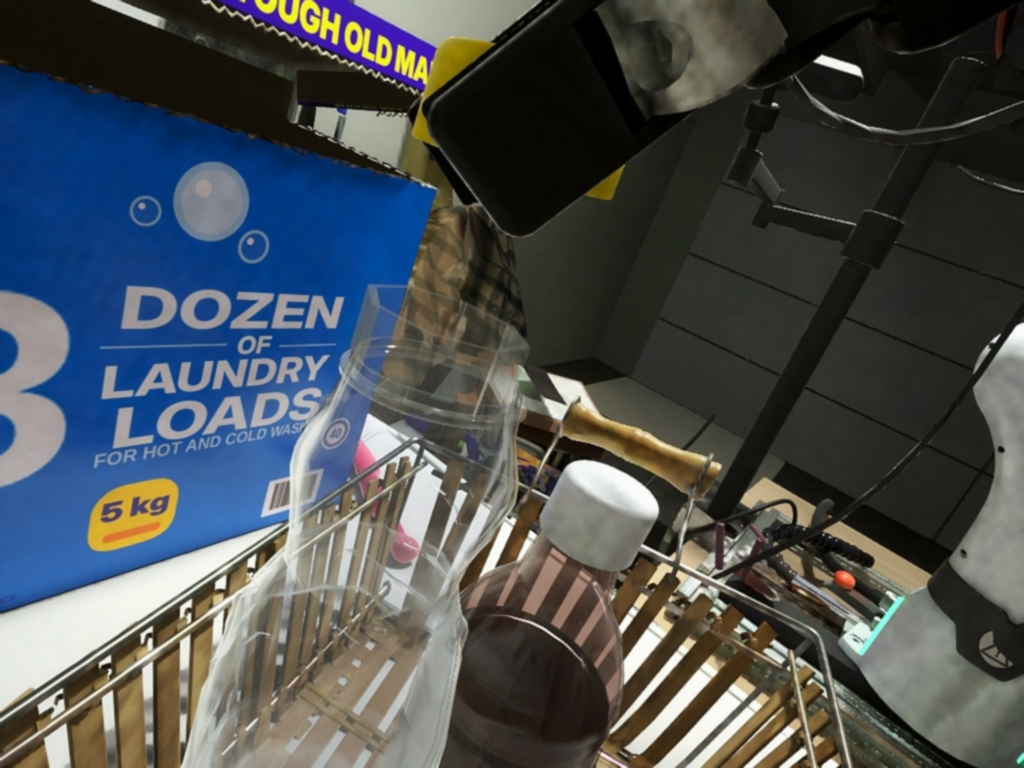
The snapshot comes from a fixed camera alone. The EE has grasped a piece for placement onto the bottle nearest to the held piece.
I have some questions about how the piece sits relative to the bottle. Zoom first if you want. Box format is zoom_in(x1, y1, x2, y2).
zoom_in(320, 50, 700, 430)
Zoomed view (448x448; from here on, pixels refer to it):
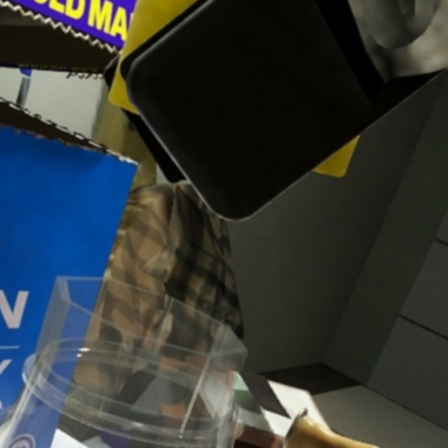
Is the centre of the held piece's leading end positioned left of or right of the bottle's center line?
right
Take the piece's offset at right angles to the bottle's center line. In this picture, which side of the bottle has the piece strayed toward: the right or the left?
It has strayed toward the right.
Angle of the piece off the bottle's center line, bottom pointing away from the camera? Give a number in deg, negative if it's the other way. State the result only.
2
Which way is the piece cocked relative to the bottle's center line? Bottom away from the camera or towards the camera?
away
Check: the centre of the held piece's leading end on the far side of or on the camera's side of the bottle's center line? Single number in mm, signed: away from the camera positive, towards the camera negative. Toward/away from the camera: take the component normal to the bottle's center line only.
5.3
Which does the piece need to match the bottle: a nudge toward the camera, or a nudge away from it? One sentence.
It needs a nudge toward the camera.
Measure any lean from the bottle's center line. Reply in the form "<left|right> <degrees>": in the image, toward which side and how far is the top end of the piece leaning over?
left 3
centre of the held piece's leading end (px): (227, 141)
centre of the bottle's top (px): (153, 313)
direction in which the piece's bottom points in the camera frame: [-0.31, 0.89, 0.35]
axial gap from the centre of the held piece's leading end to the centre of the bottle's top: 26.5 mm
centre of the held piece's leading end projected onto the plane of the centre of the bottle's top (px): (168, 309)
